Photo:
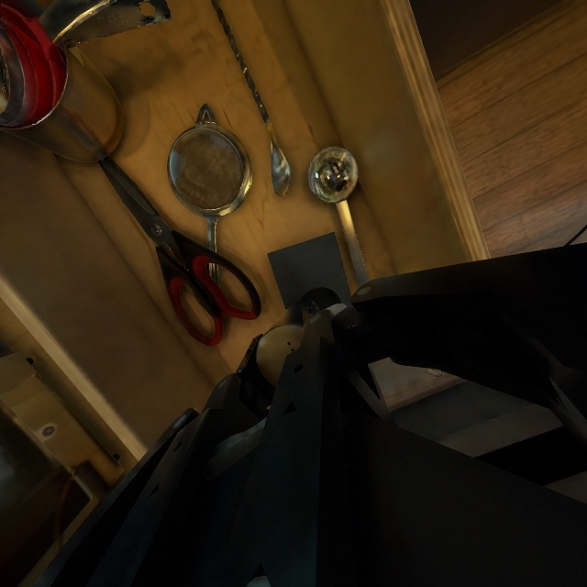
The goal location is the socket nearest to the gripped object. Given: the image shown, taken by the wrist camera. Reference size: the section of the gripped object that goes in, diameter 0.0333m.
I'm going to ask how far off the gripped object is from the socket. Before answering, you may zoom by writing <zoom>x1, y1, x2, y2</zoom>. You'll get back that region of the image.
<zoom>250, 270, 380, 400</zoom>
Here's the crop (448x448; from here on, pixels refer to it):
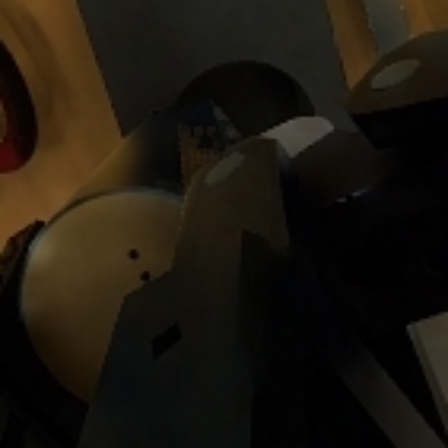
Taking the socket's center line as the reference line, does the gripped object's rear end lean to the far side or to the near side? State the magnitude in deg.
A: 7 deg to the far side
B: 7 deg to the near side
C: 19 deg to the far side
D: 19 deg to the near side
B
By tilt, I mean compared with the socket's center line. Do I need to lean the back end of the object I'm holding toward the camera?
No.
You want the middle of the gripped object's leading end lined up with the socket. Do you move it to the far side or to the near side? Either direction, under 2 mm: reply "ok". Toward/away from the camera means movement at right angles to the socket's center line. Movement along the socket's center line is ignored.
Near side
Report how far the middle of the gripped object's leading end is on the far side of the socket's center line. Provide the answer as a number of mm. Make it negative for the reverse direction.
+3.8
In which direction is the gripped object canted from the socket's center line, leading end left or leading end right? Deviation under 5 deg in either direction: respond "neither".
neither
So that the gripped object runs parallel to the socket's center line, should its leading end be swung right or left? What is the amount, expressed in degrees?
Left, 4 deg
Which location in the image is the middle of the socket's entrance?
[242, 134]
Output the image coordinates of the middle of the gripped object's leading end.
[183, 168]
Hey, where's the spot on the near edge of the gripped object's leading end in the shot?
[167, 106]
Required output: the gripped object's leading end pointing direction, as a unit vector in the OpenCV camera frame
[0.12, -0.09, 0.99]
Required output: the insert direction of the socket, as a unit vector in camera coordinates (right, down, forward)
[0.02, -0.19, 0.98]
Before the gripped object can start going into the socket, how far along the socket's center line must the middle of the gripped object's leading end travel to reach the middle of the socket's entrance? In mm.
Unclear at this size: probably 0 to 17 mm. A closer look would help.
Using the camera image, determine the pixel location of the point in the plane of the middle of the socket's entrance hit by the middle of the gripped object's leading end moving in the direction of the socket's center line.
[182, 163]
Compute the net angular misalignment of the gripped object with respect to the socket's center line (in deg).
8 deg
